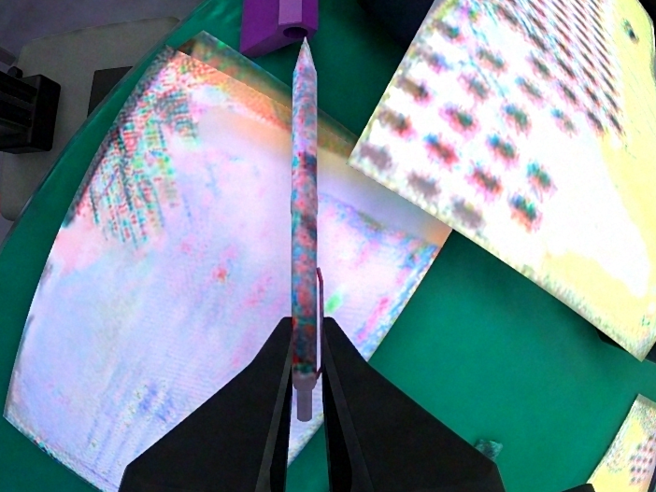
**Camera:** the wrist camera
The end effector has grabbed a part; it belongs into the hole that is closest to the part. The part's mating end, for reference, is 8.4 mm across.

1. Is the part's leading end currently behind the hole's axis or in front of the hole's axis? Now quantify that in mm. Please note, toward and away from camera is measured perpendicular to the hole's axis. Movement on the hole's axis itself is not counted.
In front, 1 mm

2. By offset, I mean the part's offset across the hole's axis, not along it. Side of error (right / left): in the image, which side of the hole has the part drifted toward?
Right

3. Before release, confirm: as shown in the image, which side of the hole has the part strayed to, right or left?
Right

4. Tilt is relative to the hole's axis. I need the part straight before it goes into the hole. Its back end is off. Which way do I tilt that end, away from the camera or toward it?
Away from the camera.

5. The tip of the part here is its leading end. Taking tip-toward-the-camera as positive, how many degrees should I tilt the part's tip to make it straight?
6 degrees

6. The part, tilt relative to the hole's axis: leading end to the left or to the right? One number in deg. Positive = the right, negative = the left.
0

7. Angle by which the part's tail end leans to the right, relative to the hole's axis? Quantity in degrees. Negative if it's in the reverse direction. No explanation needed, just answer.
0

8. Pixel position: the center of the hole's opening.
(295, 32)

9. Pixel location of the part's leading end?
(305, 37)

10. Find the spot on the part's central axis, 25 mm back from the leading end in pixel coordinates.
(305, 95)

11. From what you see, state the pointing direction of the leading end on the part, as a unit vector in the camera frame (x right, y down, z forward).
[0.00, -1.00, 0.03]

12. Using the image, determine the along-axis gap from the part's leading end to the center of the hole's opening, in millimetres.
3 mm

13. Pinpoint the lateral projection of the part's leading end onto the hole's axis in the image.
(295, 38)

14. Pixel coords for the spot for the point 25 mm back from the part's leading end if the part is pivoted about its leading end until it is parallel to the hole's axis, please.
(304, 98)

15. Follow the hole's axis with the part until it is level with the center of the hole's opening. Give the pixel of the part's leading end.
(305, 31)

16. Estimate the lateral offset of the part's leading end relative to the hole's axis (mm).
4 mm
